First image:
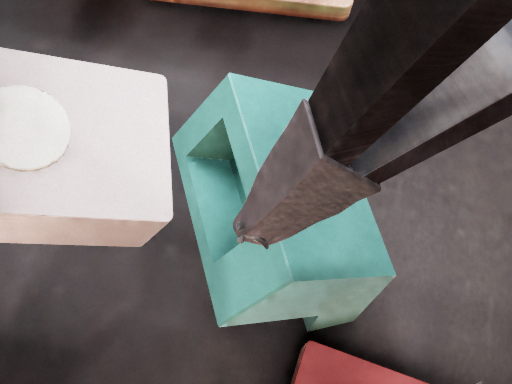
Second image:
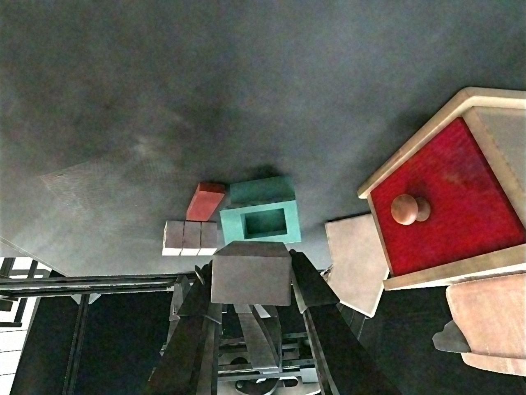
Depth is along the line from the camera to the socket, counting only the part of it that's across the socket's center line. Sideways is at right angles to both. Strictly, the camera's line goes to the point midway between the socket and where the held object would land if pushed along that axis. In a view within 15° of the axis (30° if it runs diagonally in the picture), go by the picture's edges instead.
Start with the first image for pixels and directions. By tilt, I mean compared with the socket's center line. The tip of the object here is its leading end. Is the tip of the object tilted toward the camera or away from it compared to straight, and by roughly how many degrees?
Toward the camera, 12°

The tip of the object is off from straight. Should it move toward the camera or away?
away

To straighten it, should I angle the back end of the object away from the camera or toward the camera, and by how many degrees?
Toward the camera, 12 degrees

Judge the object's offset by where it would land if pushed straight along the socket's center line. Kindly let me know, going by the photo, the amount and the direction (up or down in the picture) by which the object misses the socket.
Up, 5.8 mm

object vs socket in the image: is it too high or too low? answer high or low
high

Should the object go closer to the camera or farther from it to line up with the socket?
Farther

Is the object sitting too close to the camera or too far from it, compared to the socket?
Too close

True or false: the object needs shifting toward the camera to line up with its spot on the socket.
False
